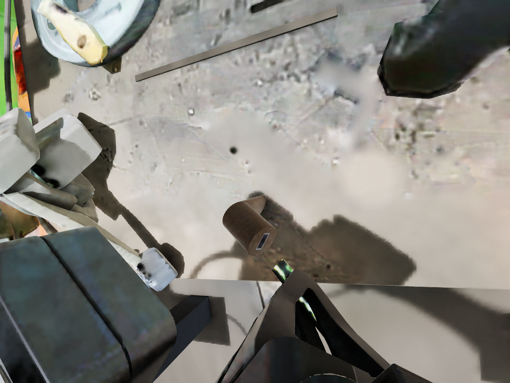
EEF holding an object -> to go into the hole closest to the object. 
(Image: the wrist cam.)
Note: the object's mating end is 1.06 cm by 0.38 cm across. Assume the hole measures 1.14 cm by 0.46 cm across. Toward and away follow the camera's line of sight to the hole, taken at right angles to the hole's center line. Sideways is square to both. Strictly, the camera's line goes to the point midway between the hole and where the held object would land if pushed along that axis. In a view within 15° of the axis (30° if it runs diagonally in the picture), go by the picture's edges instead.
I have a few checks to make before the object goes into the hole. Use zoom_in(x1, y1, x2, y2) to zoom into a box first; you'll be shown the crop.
zoom_in(220, 210, 320, 310)
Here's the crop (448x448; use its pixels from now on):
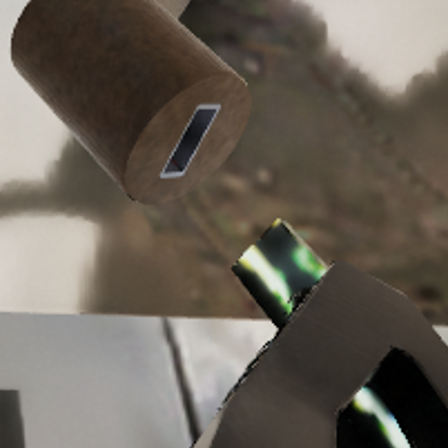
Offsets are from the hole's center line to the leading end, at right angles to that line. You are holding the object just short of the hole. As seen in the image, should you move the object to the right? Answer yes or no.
Yes
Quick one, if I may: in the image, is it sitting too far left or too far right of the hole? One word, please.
left
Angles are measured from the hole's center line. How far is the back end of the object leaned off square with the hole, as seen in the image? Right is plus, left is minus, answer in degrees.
-4°
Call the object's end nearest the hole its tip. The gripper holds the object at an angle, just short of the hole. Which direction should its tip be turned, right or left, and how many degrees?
Left, 4 degrees
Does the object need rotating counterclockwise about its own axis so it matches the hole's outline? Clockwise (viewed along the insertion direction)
yes
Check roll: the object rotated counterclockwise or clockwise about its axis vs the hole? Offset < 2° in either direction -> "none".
clockwise
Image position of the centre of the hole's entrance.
(190,141)
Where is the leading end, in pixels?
(258,244)
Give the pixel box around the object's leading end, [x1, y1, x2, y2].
[228, 217, 286, 270]
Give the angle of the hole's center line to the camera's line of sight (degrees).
60
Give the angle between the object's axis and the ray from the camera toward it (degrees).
72
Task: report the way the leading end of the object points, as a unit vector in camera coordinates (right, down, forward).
[-0.59, -0.58, 0.56]
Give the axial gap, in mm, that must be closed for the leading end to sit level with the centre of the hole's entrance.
17.8 mm
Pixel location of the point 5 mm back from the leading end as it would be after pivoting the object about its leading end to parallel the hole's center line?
(282,270)
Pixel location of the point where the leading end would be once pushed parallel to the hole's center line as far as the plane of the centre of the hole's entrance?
(178,161)
